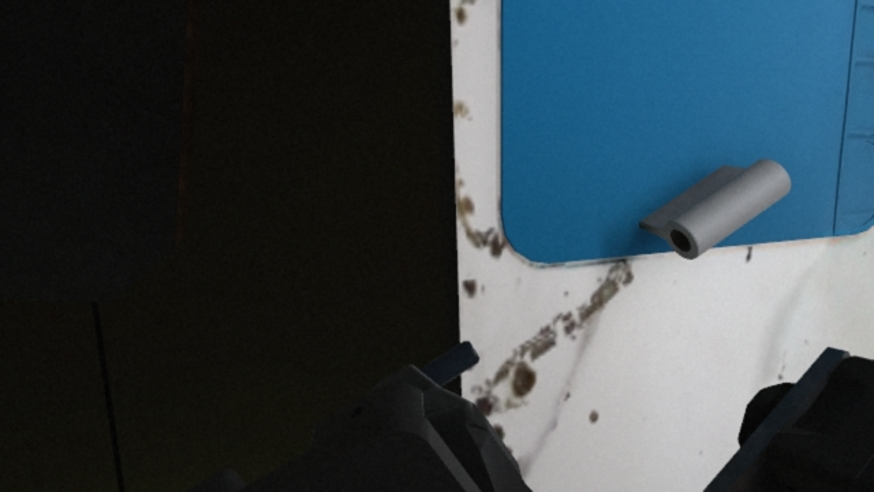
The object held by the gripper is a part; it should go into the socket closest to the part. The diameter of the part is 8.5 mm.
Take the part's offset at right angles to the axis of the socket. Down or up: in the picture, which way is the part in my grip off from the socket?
up

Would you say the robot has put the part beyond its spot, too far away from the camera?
No

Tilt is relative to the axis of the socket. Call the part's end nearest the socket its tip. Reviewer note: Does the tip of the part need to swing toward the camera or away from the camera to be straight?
The tip needs to swing 12° away from the camera.
